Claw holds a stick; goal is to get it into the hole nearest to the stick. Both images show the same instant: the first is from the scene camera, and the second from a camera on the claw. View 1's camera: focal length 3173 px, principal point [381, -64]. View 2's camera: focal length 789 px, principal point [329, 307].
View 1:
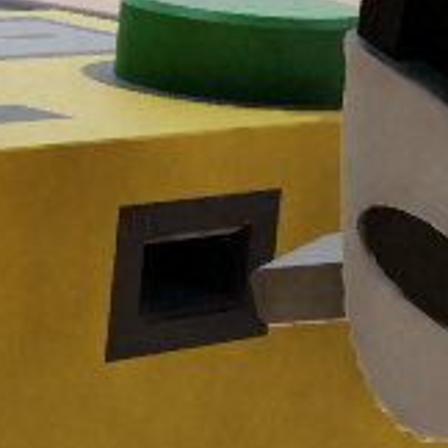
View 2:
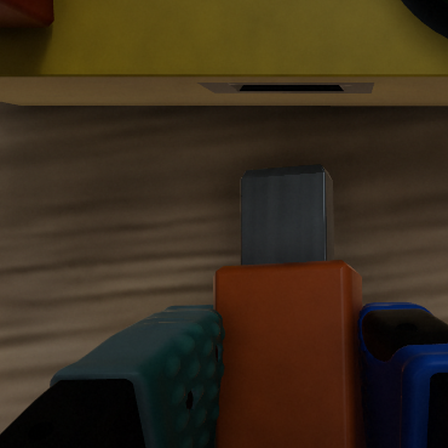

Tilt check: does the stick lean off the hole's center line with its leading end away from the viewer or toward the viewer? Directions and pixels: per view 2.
Away
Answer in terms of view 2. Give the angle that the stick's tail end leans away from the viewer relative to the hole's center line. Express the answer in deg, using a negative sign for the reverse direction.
-15
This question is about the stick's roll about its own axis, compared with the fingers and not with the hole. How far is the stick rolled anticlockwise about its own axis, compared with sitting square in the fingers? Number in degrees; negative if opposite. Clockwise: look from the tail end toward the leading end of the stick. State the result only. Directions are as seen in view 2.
11
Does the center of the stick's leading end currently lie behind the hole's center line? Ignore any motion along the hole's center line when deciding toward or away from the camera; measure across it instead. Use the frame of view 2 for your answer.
No
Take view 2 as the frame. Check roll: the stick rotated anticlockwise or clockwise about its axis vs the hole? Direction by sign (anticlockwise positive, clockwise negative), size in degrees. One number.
11
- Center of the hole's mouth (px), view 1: [195, 273]
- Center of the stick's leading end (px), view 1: [287, 280]
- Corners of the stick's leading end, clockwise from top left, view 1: [241, 271], [318, 234], [330, 289], [254, 328]
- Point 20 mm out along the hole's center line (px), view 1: [356, 315]
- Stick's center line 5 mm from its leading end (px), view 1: [328, 276]
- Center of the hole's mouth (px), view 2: [289, 88]
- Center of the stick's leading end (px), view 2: [286, 170]
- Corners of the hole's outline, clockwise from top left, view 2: [234, 85], [339, 85], [340, 90], [241, 90]
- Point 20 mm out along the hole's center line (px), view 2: [290, 227]
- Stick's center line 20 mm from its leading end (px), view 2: [288, 308]
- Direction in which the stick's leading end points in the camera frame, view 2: [-0.02, -1.00, 0.10]
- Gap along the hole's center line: 12 mm
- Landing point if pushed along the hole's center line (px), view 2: [286, 86]
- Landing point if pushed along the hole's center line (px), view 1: [194, 256]
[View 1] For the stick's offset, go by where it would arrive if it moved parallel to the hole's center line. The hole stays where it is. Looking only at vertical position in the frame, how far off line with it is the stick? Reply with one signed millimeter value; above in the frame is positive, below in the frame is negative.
+2 mm
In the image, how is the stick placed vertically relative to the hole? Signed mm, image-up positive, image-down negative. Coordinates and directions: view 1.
+2 mm
